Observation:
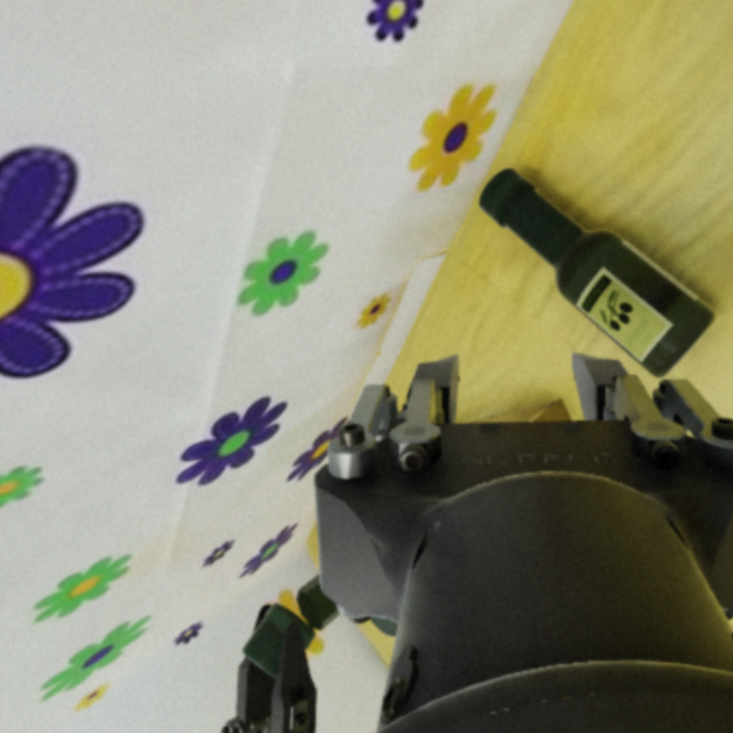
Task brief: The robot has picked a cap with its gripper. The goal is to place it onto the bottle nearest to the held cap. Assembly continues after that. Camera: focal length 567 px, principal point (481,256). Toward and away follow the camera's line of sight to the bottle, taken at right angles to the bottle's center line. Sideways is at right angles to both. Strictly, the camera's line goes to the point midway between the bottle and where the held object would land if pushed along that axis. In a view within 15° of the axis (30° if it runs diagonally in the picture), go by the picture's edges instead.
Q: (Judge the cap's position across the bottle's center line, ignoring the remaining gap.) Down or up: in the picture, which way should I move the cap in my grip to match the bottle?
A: down
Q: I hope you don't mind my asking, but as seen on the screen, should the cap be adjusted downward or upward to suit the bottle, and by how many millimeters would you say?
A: Downward, 1.8 mm
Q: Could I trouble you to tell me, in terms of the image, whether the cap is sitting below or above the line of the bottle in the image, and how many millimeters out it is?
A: Above, 1.8 mm
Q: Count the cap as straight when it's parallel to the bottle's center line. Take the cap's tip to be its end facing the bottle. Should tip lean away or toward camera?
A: away
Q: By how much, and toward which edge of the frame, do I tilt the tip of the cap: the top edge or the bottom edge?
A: 19.9° toward the bottom edge
